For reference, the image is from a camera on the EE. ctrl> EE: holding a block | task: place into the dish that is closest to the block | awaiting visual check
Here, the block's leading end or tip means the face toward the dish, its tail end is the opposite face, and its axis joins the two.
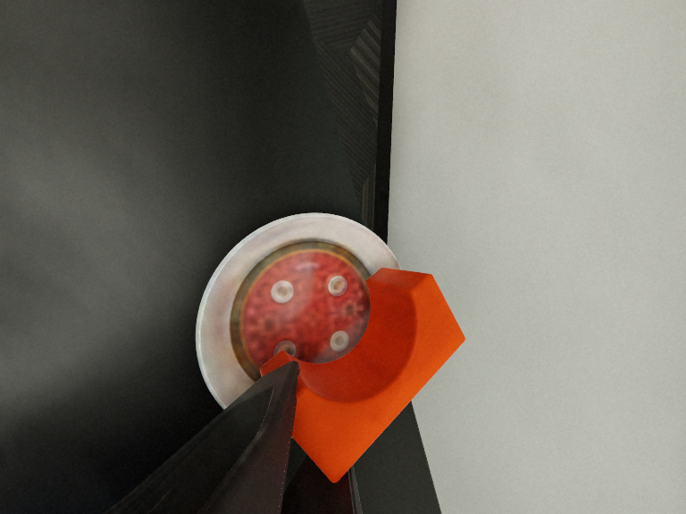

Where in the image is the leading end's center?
(344, 340)
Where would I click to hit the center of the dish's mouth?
(322, 325)
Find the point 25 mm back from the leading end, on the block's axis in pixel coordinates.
(379, 366)
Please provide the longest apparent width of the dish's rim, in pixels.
223 px
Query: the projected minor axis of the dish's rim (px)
195 px
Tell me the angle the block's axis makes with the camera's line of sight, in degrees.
32°
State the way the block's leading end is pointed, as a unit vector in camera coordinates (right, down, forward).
[-0.42, -0.04, 0.91]
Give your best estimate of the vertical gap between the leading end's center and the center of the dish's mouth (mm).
2.8 mm
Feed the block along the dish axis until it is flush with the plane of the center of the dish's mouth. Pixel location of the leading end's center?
(341, 338)
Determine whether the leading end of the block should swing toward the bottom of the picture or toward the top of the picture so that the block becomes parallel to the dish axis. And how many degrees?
down, 1°
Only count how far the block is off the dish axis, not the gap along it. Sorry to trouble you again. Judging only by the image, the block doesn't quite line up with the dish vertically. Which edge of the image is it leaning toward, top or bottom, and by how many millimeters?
Bottom, 6.2 mm
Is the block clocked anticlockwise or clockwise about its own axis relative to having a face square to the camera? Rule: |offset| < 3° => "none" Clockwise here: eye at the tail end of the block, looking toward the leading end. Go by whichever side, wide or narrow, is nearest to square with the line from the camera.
clockwise
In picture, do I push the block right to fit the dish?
No
